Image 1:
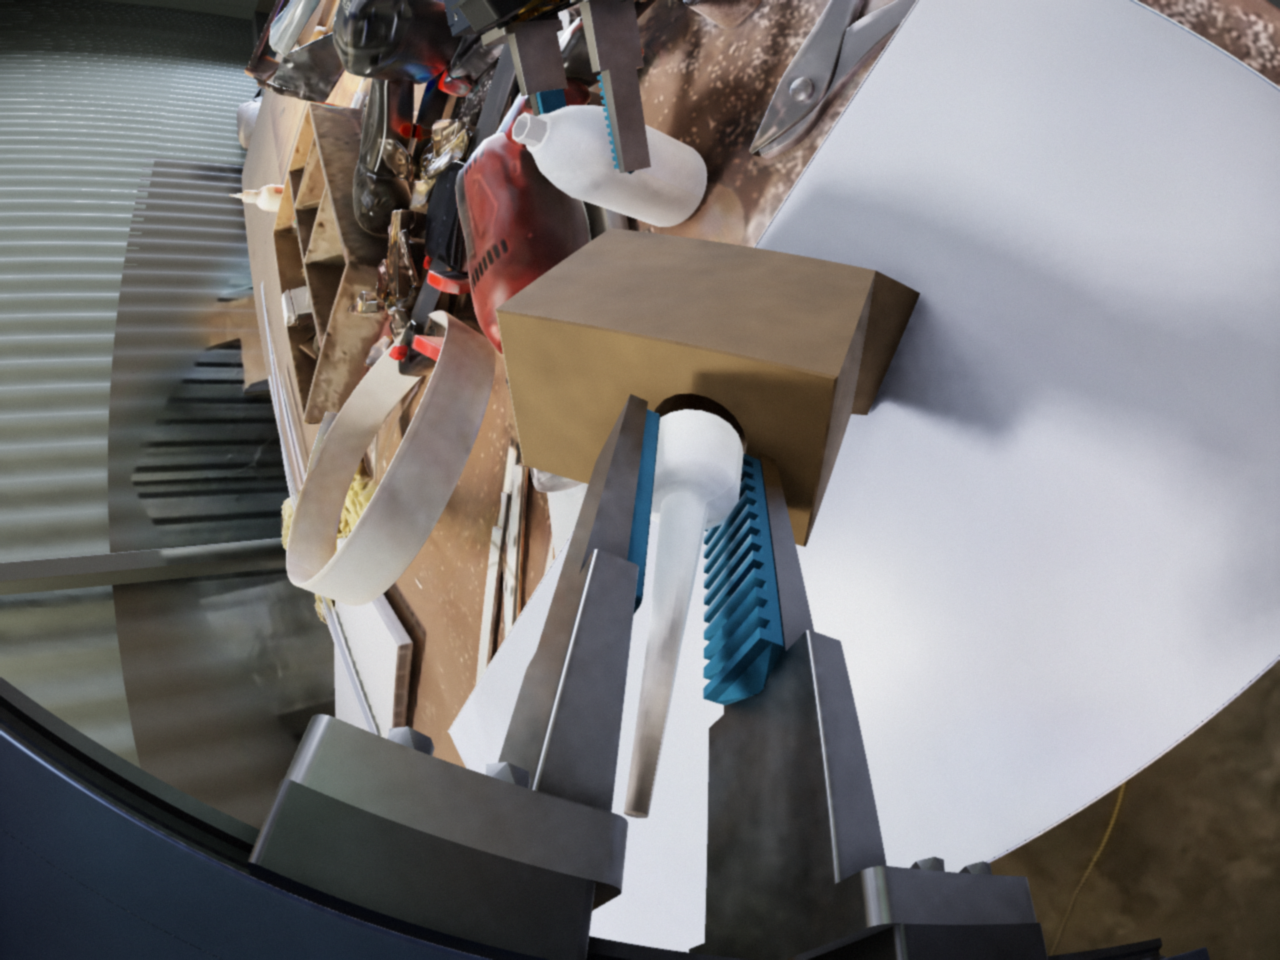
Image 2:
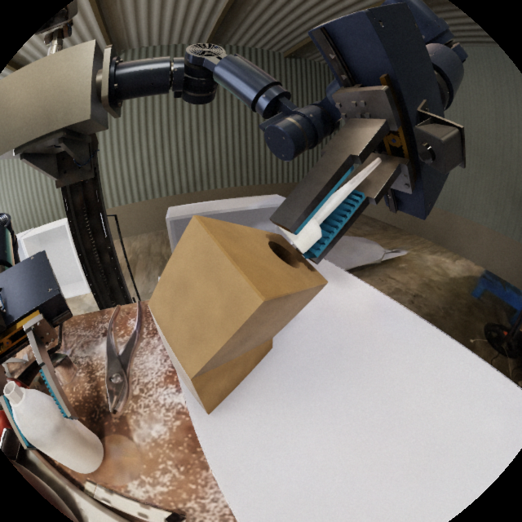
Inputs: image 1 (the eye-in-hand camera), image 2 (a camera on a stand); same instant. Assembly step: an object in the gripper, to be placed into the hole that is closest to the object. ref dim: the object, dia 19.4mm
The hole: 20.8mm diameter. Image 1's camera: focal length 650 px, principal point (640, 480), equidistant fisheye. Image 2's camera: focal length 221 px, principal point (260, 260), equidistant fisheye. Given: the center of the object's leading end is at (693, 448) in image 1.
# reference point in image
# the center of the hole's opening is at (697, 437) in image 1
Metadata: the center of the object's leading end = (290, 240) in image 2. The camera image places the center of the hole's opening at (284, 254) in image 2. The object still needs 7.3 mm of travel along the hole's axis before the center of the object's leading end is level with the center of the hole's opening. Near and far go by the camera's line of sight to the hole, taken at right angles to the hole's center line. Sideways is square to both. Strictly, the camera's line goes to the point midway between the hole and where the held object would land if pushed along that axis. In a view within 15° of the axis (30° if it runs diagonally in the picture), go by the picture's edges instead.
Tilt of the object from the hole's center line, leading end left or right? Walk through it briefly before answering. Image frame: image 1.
Leading end at (693, 448)
50 mm back along its center line: (658, 679)
If it were straight, that would be at (566, 647)
The difference has a component of 94.5 px right
At about 6.93 px/mm, that's 94.5 / 6.93 = 13.6 mm
Its tail end leans asin(13.6 / 50) = 16° that way, so its leading end points left
Answer: Left

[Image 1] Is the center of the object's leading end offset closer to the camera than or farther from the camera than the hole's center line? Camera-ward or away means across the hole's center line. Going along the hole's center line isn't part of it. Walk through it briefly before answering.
Image 1: leading end at (693, 448), hole at (697, 437)
Image 2: leading end at (290, 240), hole at (284, 254)
Let g be the gap along the axis, d the offset away from image 1's camera, and s the offset to the right in image 1
s ≈ 0.4 mm
In image 1 it looks 2.2 mm out along the axis: 0.67 g + 0.75 d = 2.2
In image 2 it looks 7.8 mm out along the axis: 0.96 g - 0.19 d + 0.19 s = 7.8
Solving: g = 7.3 mm, d = -3.6 mm
Answer: Closer
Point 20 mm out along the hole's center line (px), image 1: (658, 498)
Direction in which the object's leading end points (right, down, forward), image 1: [0.15, -0.70, 0.70]
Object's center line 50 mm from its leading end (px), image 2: (357, 180)
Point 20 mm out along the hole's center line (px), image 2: (309, 224)
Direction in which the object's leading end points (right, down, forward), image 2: [-0.74, 0.66, 0.13]
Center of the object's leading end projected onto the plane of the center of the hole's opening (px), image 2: (282, 250)
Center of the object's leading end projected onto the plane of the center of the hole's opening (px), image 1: (706, 427)

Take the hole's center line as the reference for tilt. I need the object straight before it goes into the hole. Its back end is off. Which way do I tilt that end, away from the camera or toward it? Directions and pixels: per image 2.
Toward the camera.

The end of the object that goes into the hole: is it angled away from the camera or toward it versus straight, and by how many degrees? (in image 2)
Toward the camera, 14°
